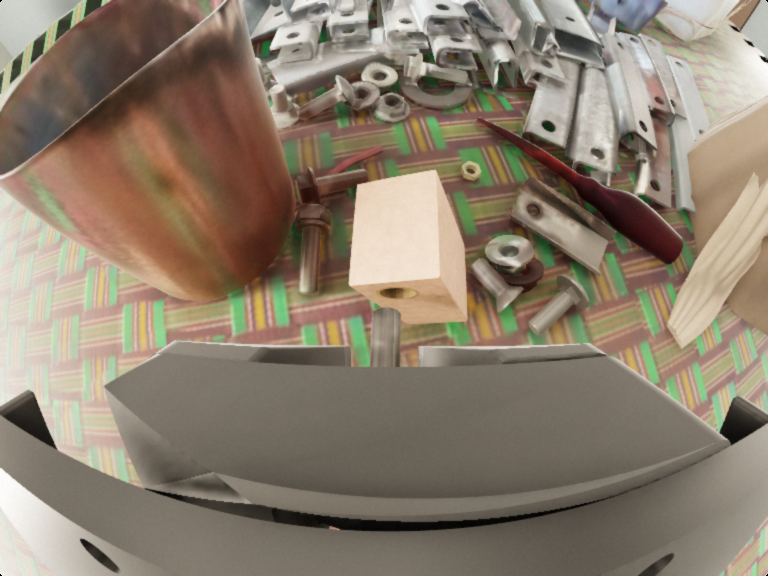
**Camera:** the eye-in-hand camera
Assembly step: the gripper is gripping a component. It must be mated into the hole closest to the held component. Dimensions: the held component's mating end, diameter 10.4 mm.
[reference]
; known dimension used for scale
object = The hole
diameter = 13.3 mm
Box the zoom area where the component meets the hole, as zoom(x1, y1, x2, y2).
zoom(320, 280, 440, 400)
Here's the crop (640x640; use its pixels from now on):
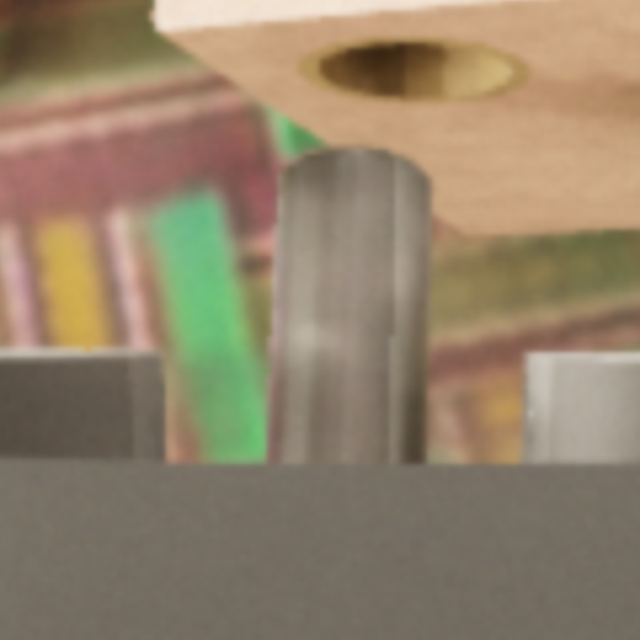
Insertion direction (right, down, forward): [0.04, -0.95, 0.30]
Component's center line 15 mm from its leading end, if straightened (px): [347, 387]
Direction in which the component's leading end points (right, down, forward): [0.03, -0.93, 0.37]
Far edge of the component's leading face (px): [356, 186]
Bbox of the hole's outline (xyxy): [317, 43, 511, 98]
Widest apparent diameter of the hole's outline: 194 px
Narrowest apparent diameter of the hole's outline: 55 px
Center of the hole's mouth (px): [414, 72]
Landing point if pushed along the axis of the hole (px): [359, 69]

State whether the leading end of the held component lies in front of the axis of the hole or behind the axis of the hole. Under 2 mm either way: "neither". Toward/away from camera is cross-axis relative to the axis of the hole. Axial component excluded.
neither
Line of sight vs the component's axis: 72°
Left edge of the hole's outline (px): [316, 69]
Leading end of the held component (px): [355, 164]

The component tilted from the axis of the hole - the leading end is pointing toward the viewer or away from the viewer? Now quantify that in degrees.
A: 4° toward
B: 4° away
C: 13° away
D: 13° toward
B

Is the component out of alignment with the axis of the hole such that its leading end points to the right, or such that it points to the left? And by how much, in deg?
0°

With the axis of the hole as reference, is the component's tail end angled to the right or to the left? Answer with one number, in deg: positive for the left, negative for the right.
0
